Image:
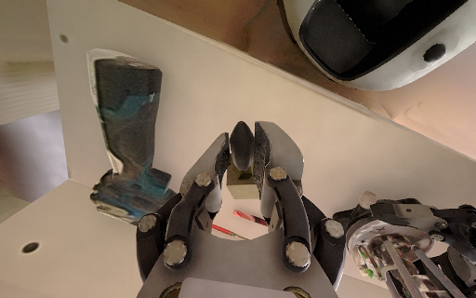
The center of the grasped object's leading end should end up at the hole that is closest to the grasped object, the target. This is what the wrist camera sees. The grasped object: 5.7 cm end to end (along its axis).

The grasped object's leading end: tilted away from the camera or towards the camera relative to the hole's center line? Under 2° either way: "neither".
towards
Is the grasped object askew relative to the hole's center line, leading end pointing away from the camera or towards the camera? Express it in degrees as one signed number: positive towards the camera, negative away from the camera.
8
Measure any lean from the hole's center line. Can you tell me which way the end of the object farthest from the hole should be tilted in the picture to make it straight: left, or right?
Left
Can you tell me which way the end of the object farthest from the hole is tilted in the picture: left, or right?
Right
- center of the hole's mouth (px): (243, 169)
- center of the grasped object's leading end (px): (243, 169)
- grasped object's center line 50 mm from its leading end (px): (241, 129)
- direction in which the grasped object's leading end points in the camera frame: [0.04, 0.65, 0.76]
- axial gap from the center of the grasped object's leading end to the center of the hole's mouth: 2.7 mm
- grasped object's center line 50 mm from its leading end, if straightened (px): (234, 138)
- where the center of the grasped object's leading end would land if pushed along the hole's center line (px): (243, 170)
